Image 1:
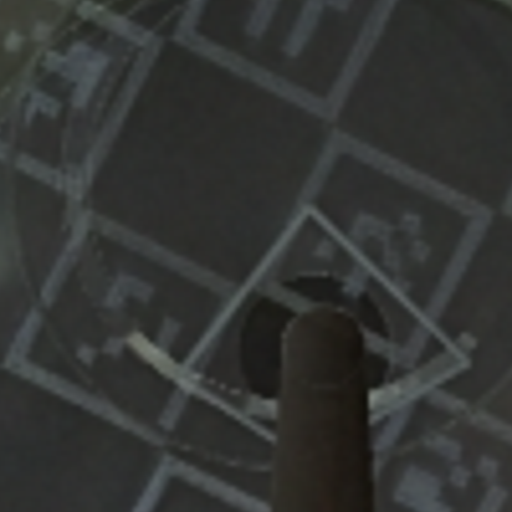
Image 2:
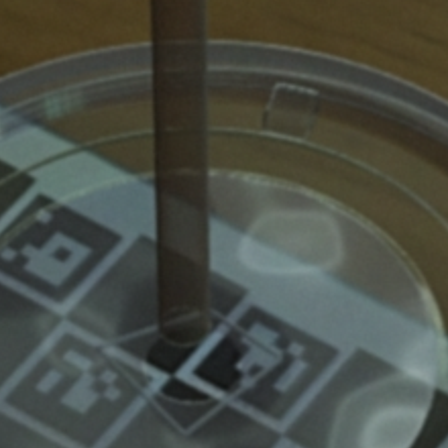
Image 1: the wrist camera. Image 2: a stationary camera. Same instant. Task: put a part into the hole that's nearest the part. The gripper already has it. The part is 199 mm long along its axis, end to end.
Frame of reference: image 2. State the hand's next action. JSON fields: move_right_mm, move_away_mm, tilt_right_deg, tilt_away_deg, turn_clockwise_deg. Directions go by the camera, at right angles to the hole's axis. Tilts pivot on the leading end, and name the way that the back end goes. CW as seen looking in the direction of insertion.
{"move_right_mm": -0.2, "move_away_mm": 0.5, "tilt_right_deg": 0, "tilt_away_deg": -1, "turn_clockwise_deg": 0}
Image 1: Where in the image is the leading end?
(324, 347)
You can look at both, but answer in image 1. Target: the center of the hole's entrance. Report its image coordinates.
(329, 336)
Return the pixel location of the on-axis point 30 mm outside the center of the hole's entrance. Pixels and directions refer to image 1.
(325, 410)
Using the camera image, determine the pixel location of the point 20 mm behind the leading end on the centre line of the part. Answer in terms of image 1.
(323, 403)
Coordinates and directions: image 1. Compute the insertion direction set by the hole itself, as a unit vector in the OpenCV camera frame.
[-0.02, -0.15, 0.99]
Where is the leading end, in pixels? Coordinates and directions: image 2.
(184, 327)
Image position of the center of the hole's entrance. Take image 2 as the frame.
(183, 366)
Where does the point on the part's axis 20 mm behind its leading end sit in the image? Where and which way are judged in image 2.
(182, 206)
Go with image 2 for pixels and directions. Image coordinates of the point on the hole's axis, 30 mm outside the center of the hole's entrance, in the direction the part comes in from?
(180, 191)
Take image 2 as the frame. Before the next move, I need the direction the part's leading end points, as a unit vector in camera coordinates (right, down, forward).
[-0.01, 0.69, 0.73]
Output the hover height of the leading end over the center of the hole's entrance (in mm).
7.5
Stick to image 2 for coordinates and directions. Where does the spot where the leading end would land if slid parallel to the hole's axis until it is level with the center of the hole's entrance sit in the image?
(185, 370)
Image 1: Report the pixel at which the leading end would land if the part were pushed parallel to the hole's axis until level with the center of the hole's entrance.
(325, 330)
